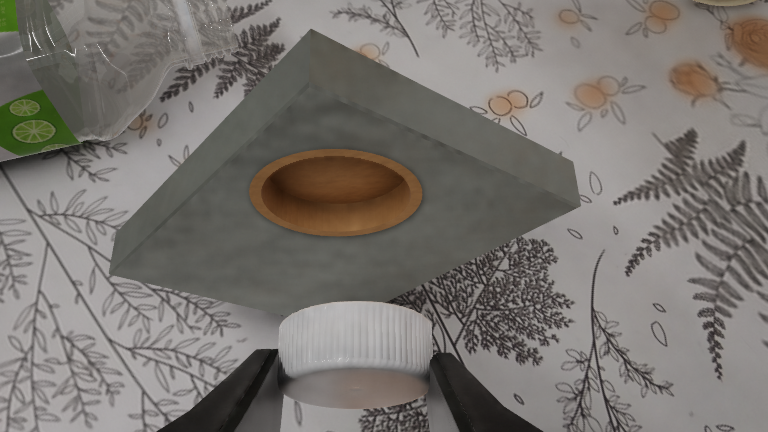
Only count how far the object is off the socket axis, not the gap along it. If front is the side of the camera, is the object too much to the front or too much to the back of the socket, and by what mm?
Too much to the back, 8.3 mm.
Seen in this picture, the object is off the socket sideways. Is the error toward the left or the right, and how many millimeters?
Toward the right, 4.4 mm
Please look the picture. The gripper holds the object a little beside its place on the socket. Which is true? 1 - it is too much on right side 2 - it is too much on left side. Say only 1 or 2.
1
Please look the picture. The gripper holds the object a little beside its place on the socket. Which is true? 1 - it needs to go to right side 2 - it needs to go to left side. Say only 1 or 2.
2
